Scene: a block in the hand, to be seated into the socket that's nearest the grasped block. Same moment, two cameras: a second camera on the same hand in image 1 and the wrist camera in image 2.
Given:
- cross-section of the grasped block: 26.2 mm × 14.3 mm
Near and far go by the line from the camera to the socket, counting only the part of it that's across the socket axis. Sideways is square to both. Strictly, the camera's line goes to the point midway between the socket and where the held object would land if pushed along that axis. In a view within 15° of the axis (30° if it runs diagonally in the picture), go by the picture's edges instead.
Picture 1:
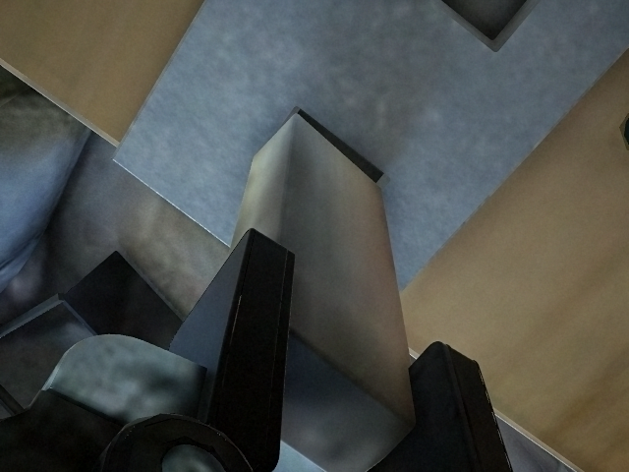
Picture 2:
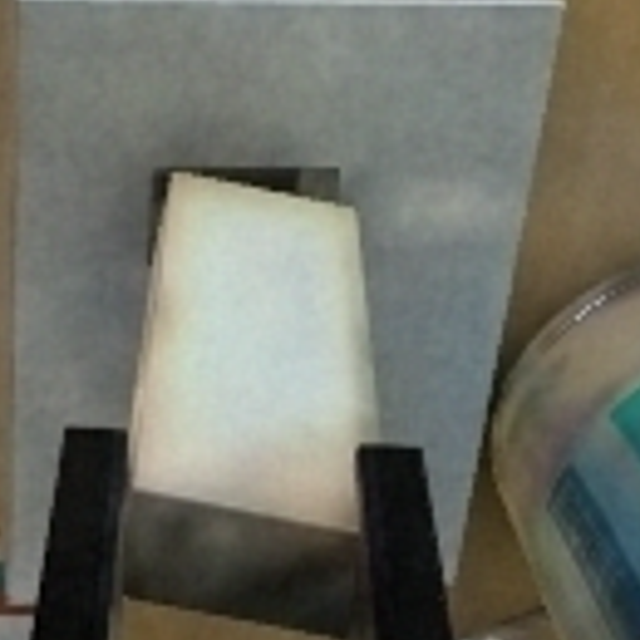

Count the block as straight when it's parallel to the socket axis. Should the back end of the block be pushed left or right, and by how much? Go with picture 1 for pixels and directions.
Left, 11°
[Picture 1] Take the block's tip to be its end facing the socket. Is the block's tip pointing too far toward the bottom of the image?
No
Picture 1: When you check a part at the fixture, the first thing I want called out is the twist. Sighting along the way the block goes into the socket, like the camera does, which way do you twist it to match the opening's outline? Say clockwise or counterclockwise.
counterclockwise
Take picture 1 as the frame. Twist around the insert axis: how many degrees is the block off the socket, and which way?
8°, clockwise
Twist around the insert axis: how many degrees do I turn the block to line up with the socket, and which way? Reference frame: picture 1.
8°, counterclockwise
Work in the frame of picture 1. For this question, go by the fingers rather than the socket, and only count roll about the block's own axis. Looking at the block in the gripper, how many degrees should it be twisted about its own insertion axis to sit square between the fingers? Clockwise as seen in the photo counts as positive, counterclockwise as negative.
-9°
